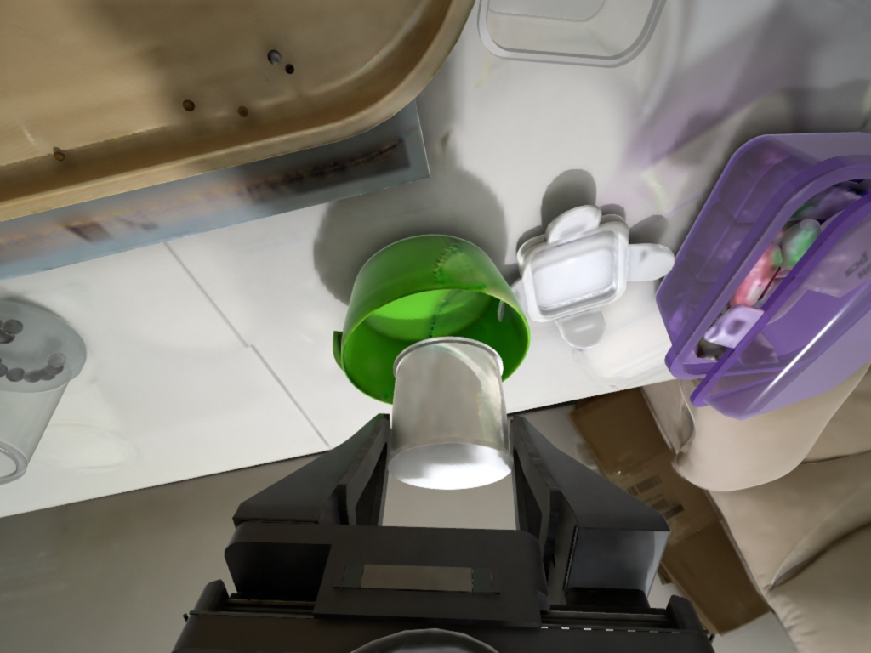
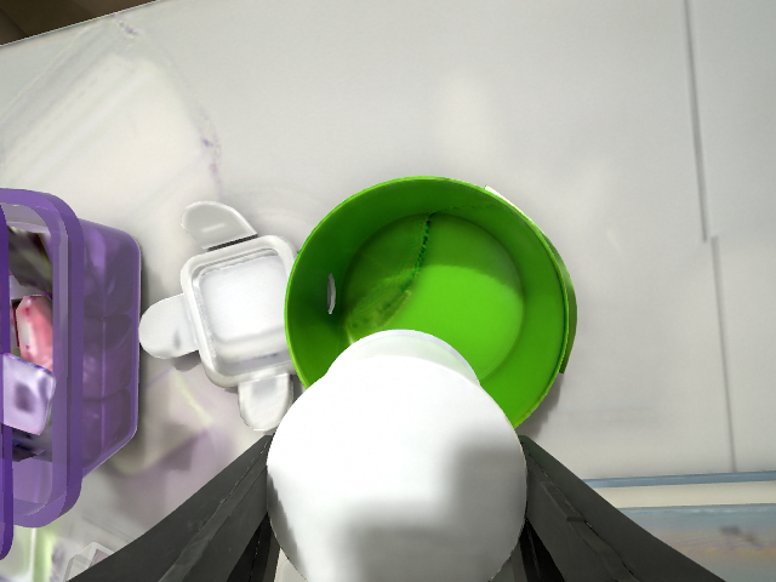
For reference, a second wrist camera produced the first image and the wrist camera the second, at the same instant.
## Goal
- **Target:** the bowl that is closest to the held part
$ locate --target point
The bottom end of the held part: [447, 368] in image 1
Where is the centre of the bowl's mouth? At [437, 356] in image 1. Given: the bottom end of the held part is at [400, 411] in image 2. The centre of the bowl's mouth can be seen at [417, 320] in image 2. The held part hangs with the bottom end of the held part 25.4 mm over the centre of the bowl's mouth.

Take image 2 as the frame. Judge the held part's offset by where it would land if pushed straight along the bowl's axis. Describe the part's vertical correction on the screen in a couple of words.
Move it up
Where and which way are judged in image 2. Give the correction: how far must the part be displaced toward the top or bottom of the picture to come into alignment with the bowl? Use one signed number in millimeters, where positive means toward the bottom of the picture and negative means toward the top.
-23.4 mm
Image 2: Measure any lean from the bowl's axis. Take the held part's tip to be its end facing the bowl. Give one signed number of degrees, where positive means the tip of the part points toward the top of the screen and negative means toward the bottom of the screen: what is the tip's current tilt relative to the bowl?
-3.4
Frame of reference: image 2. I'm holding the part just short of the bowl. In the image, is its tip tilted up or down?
Down
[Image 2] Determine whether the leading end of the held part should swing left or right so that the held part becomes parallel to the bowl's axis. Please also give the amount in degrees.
right, 7.6°
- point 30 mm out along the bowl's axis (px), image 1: [445, 405]
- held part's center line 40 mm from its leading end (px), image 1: [449, 454]
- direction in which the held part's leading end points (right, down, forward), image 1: [0.00, -0.79, 0.62]
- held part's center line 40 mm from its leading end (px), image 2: [395, 474]
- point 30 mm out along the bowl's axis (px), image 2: [405, 336]
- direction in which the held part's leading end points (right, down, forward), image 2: [0.05, -0.02, 1.00]
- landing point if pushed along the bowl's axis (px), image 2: [411, 386]
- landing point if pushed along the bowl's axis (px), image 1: [440, 326]
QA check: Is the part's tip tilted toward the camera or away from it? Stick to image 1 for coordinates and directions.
The tip is tilted 2.8° toward the camera.
